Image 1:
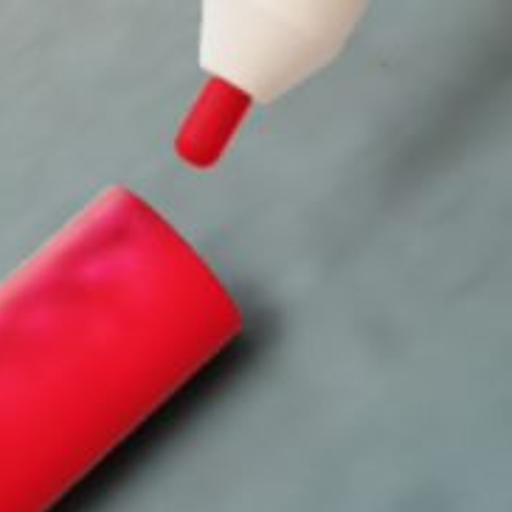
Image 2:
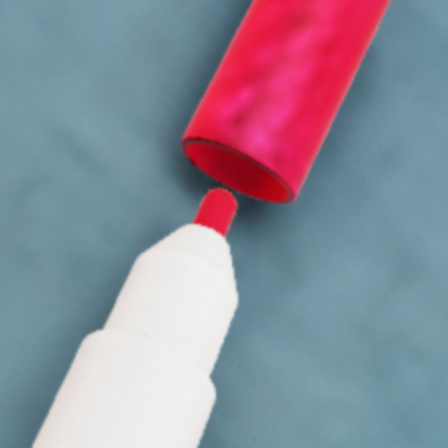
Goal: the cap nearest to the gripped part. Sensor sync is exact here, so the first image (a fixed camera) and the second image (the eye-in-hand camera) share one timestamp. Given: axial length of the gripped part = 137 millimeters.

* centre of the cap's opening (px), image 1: [178, 255]
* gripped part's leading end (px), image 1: [188, 162]
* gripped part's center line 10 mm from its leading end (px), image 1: [251, 52]
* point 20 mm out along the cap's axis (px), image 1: [356, 93]
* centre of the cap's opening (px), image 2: [236, 172]
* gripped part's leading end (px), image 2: [224, 194]
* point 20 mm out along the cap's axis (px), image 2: [162, 321]
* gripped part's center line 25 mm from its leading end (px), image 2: [144, 380]
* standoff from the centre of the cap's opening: 5.0 mm
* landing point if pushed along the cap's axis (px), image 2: [242, 157]
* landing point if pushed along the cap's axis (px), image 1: [142, 204]

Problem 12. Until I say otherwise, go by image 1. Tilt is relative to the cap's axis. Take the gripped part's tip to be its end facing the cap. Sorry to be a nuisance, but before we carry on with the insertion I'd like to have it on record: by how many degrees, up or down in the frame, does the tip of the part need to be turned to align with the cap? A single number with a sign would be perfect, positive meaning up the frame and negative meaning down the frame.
+17.7°

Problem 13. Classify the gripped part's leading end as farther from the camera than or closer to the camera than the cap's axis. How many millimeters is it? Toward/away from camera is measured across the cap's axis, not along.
closer, 4.1 mm

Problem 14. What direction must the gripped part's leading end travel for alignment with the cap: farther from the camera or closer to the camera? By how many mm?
farther, 4.1 mm

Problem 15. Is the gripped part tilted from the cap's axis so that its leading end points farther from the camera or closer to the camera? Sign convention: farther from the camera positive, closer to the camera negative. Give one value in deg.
+10.6

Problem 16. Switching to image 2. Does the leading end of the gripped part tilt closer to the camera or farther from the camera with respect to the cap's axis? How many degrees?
farther, 20.4°

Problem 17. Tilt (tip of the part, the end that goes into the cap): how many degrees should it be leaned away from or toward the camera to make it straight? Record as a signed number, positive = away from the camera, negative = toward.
-20.4°

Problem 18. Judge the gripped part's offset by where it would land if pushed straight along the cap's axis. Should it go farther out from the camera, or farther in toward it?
Farther out from the camera, 6.4 mm.

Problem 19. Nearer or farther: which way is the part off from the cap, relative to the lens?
Nearer
